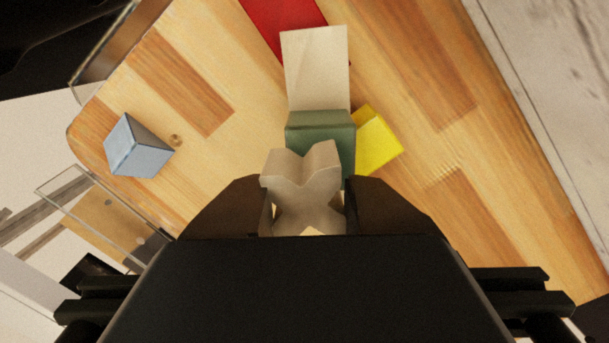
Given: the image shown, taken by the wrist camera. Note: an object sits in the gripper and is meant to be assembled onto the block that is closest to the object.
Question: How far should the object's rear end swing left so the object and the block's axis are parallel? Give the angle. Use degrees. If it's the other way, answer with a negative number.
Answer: -0.4

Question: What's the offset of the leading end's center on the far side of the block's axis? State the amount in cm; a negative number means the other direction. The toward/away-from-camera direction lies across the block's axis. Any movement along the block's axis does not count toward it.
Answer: 0.1

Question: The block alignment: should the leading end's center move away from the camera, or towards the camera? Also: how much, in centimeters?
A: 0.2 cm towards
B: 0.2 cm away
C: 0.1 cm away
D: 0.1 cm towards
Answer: D

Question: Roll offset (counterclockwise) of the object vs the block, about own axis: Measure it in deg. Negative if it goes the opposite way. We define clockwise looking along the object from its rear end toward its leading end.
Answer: 6.7

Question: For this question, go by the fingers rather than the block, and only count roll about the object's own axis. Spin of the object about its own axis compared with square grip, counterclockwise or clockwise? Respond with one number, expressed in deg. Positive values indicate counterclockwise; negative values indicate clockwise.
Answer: 7.1
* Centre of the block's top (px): (321, 160)
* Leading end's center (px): (306, 173)
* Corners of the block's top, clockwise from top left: (283, 126), (357, 123), (355, 191), (288, 193)
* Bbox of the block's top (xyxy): [283, 123, 357, 193]
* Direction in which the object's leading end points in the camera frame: [0.01, -0.42, 0.91]
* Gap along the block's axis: 1.0 cm
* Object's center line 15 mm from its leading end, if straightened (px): (306, 192)
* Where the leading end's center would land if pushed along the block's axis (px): (306, 163)
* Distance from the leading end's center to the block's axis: 0.6 cm
